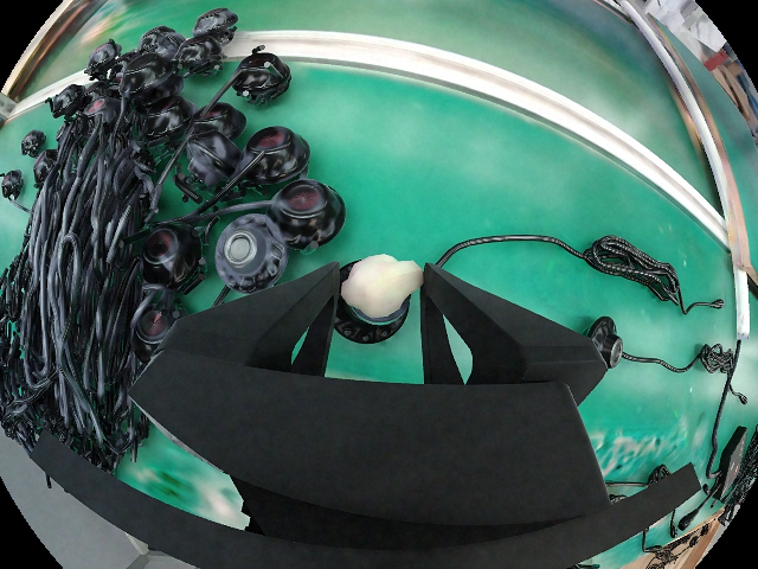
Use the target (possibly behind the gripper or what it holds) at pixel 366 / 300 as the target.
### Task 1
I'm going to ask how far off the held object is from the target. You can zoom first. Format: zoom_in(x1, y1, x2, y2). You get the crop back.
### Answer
zoom_in(320, 220, 440, 340)
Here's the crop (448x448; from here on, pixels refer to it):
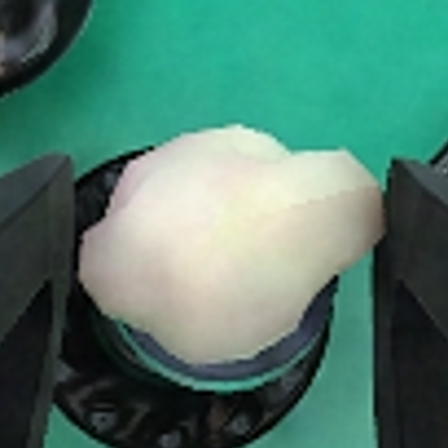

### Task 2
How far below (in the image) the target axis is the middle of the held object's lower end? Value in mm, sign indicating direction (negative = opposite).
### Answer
-1.7

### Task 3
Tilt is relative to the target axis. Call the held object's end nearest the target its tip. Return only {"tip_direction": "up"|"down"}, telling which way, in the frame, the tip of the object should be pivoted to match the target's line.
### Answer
{"tip_direction": "up"}

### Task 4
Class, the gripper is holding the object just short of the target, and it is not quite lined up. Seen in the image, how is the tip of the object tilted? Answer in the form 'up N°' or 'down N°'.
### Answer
down 11°

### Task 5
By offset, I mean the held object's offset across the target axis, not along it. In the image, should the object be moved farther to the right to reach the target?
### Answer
No

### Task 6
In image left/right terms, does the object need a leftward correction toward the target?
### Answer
Yes
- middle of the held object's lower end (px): (221, 278)
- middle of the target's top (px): (174, 297)
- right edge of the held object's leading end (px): (334, 278)
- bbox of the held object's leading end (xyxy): [107, 170, 333, 391]
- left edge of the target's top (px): (95, 297)
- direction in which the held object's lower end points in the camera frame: [-0.03, 0.29, 0.96]

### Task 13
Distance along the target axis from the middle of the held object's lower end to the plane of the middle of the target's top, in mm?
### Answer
Hard to tell when looking along the axis: roughly 2 to 16 mm. A look from the side would settle it.
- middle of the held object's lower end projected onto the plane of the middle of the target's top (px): (218, 283)
